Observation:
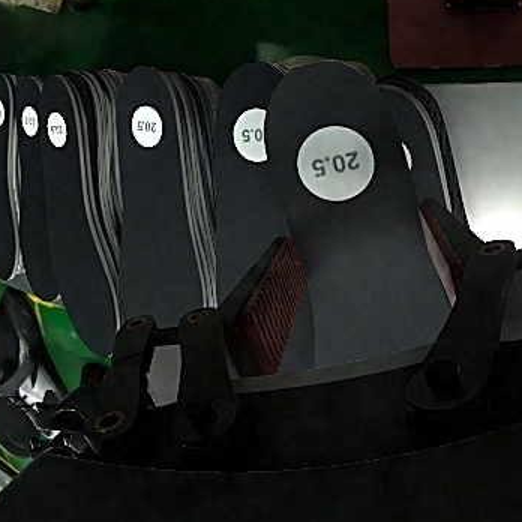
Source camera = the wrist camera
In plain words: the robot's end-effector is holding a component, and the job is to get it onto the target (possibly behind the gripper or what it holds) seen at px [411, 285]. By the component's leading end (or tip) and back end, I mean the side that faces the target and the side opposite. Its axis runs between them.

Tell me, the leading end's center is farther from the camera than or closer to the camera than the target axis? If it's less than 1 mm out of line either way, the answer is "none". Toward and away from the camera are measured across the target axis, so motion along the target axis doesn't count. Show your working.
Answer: Leading end at (381, 308), target at (411, 285)
Gap along the axis ≈ 48.8 mm
Pushed straight on, it lands at (392, 273)
Its miss has a component of 7.9 px closer to the camera
Scale that way ≈ 1.62 px/mm
Offset = 7.9 / 1.62 = 4.9 mm
Answer: closer
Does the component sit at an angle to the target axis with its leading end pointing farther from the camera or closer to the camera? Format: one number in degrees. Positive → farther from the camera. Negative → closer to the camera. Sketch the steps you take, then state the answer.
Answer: Leading end at (381, 308)
10 mm back along its center line: (382, 321)
If it were straight, that would be at (377, 317)
The difference has a component of 2.9 px farther from the camera
At about 1.98 px/mm, that's 2.9 / 1.98 = 1.5 mm
Its back end leans asin(1.5 / 10) = 9° that way, so its leading end points closer to the camera
Answer: -9
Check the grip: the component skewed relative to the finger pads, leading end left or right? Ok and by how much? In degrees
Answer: Unclear from this view: somewhere between 13° left and 23° right. A closer look or another angle would help.
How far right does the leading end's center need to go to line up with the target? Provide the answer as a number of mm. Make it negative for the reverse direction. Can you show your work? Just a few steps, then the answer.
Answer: Leading end at (381, 308), target at (411, 285)
Gap along the axis ≈ 48.8 mm
Pushed straight on, it lands at (392, 273)
Its miss has a component of 21.5 px left
Scale that way ≈ 1.76 px/mm
Offset = 21.5 / 1.76 = 12.2 mm
Answer: +12.2
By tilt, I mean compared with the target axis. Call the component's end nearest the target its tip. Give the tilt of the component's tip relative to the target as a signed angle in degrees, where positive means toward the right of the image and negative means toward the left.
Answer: -14°
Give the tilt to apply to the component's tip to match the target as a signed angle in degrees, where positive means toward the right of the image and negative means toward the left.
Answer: +14°
